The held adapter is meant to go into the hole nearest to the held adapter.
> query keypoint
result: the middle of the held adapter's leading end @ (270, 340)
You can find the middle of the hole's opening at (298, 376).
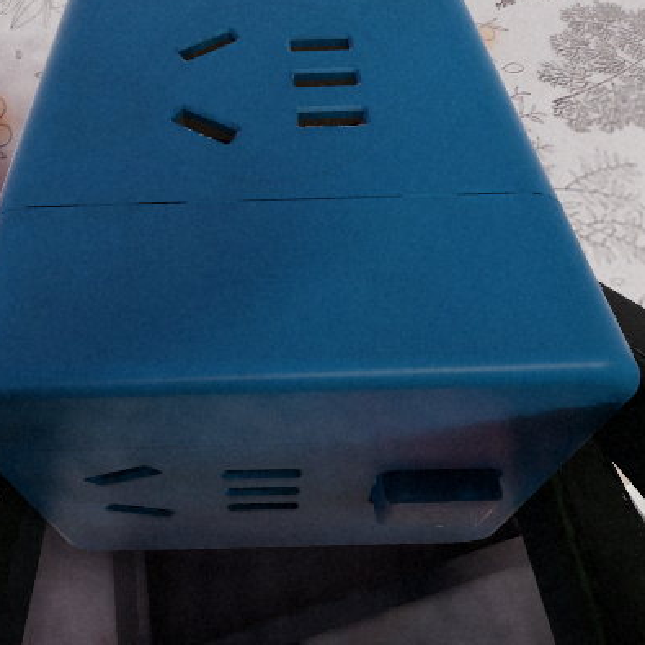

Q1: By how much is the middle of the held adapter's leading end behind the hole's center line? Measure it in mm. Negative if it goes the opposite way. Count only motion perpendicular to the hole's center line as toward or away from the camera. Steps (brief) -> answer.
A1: Leading end at (270, 340), hole at (298, 376)
Gap along the axis ≈ 9.5 mm
Pushed straight in, it lands at (271, 371)
Its miss has a component of 4.0 px away from the viewer
Scale that way ≈ 5.25 px/mm
Offset = 4.0 / 5.25 = 0.8 mm
Answer: 0.8
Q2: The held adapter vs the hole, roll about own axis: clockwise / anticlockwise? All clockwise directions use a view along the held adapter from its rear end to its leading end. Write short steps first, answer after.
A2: Across its leading end, its midline runs from (113, 345) to (429, 336)
Matched to the hole, that would run from (112, 383) to (416, 301)
So it's rolled about 13° clockwise
Answer: Clockwise
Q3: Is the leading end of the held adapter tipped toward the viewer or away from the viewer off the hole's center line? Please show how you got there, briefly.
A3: If it were straight, the held adapter would be seen about 33° from end-on
It's seen about 24° from end-on
Its rear end leans 33 - 24 = 9° toward the viewer, so its leading end points away from the viewer
Answer: Away
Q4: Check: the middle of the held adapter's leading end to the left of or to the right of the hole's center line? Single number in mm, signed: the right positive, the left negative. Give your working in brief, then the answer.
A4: Leading end at (270, 340), hole at (298, 376)
Gap along the axis ≈ 9.5 mm
Pushed straight in, it lands at (271, 371)
Its miss has a component of 27.6 px to the left
Scale that way ≈ 5.43 px/mm
Offset = 27.6 / 5.43 = 5.1 mm
Answer: -5.1
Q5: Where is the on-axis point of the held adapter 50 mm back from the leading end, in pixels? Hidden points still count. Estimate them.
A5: (269, 161)
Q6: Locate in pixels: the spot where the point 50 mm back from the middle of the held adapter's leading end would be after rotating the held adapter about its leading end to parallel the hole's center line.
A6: (266, 117)
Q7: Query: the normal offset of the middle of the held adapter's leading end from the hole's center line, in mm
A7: 5.1 mm
